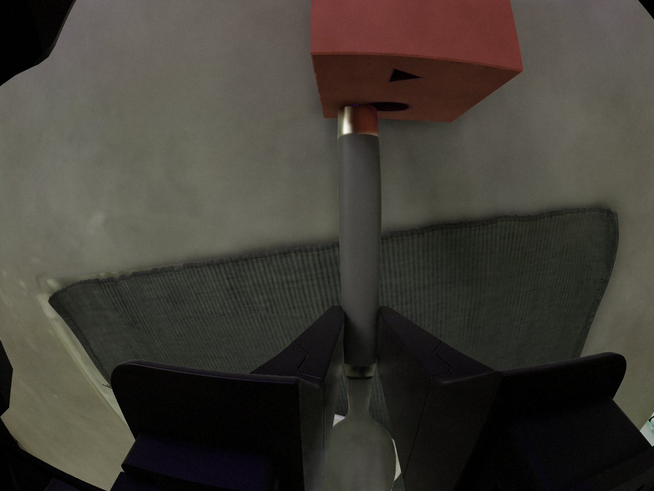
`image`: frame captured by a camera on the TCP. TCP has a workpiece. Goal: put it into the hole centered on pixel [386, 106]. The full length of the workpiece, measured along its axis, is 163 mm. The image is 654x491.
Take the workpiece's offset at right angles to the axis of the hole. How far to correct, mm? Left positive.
-11.0 mm

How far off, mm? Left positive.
11.0 mm

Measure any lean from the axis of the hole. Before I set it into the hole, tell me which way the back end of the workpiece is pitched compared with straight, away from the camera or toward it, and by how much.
Toward the camera by 10°

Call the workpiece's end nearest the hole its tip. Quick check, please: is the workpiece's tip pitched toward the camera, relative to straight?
No

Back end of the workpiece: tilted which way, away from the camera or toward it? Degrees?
Toward the camera, 10°
